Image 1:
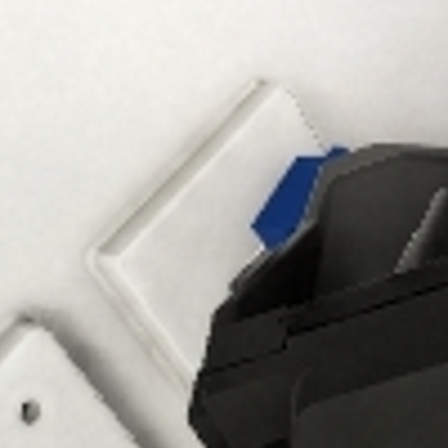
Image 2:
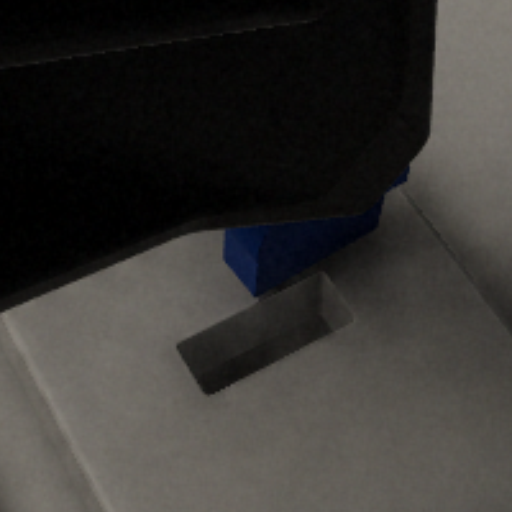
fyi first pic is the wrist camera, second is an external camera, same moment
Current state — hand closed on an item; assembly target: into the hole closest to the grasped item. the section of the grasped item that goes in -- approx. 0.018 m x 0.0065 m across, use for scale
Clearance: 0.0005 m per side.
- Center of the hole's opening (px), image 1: (269, 264)
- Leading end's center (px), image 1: (282, 201)
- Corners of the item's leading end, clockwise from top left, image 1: (296, 155), (313, 178), (268, 249), (250, 226)
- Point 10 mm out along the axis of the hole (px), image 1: (305, 272)
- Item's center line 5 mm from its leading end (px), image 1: (301, 202)
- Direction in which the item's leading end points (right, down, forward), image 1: [-0.69, 0.05, 0.73]
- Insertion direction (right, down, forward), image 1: [-0.64, 0.00, 0.77]
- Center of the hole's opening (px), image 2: (266, 331)
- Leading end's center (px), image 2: (301, 243)
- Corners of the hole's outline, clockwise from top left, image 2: (174, 344), (323, 269), (357, 319), (206, 397)
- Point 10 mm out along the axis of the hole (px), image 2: (265, 287)
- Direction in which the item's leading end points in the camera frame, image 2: [-0.07, 0.51, 0.86]
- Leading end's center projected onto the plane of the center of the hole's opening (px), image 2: (301, 247)
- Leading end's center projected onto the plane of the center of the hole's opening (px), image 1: (279, 201)

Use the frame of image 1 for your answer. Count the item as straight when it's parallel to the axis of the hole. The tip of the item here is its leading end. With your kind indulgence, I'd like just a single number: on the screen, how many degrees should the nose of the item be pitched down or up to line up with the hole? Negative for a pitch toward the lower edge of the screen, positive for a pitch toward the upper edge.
+4°

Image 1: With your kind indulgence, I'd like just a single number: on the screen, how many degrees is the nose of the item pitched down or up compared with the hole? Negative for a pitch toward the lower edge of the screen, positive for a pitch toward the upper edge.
-4°

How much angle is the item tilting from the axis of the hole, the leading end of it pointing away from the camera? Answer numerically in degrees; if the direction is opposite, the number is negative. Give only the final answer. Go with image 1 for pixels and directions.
-3

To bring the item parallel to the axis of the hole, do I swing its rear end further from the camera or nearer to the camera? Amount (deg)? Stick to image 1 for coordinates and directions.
3° nearer

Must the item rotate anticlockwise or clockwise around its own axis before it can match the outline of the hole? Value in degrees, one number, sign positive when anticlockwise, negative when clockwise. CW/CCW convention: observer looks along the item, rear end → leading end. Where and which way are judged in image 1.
-6

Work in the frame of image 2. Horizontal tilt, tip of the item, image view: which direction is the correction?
Right

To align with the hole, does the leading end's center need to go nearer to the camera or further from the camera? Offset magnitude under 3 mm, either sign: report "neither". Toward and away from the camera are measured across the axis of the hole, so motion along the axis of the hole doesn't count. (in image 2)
Nearer
